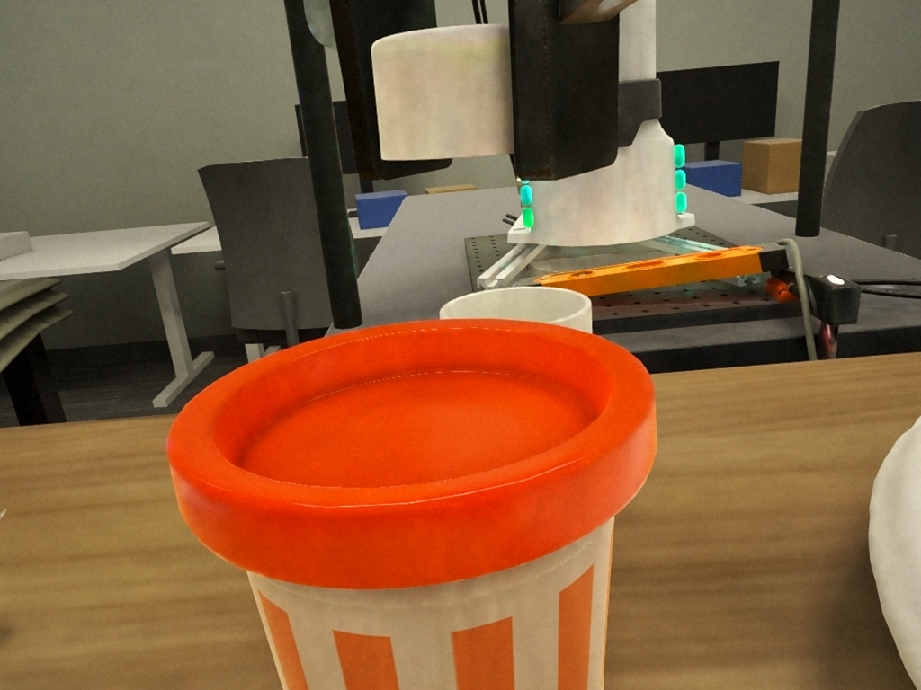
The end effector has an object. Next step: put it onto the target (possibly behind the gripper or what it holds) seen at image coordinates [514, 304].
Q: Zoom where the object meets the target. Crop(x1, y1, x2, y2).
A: crop(210, 0, 710, 500)
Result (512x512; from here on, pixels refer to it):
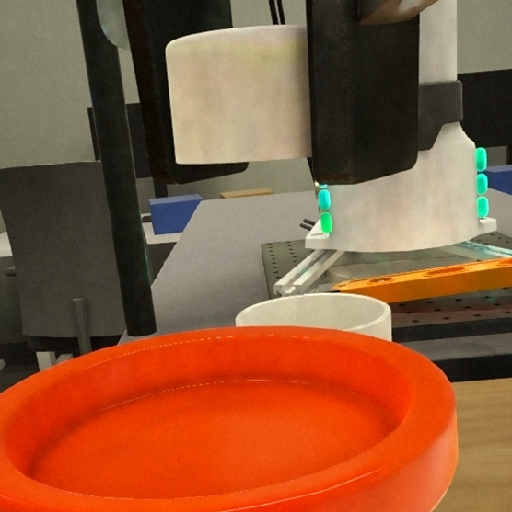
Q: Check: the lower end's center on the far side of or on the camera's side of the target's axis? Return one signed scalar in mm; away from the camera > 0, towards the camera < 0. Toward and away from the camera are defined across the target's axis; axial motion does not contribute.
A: 1.0
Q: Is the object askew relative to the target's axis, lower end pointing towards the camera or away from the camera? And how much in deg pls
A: 1 degree towards
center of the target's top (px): [312, 311]
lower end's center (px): [267, 157]
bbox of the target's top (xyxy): [236, 291, 390, 335]
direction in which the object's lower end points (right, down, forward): [0.07, 0.95, 0.31]
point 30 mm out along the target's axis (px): [302, 149]
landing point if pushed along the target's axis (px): [279, 312]
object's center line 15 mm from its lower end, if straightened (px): [260, 67]
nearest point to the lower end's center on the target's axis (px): [302, 154]
